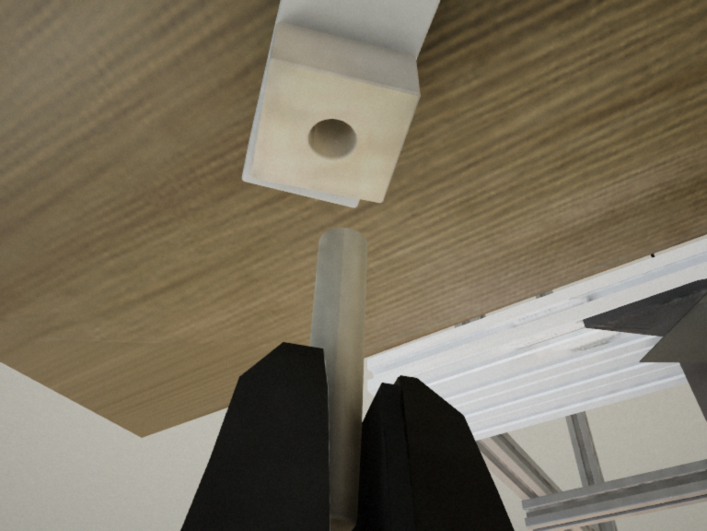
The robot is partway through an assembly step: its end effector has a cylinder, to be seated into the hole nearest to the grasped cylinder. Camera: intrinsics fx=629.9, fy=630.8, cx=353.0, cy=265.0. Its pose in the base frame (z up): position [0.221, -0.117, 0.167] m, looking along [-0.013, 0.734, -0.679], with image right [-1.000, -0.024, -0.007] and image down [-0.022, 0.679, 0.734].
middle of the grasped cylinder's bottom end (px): [343, 243]
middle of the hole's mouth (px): [332, 140]
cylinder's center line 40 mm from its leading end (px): [330, 459]
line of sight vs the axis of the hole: 36°
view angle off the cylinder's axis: 50°
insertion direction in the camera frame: [0.01, -0.73, 0.68]
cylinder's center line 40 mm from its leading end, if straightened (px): [337, 449]
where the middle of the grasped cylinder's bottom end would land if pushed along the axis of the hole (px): [345, 154]
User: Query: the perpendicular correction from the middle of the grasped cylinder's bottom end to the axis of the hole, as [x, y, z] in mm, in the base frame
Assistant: [2.7, -3.6, 0.0]
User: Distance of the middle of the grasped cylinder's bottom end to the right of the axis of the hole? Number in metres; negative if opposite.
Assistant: 0.0028
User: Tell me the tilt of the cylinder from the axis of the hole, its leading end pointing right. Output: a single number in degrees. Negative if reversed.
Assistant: 1
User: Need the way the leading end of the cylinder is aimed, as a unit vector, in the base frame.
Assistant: [-0.03, -0.09, -1.00]
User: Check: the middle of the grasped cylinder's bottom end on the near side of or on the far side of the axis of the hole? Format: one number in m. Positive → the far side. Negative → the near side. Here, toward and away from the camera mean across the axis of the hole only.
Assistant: 0.0035
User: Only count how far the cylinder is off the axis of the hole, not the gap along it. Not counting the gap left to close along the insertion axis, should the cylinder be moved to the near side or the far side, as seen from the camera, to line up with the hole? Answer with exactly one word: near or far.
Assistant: near
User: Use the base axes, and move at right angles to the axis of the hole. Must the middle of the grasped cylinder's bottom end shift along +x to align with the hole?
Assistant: yes
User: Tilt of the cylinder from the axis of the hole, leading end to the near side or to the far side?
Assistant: near side
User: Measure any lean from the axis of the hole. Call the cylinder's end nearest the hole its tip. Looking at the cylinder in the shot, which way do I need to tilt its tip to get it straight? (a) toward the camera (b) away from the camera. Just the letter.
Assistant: b
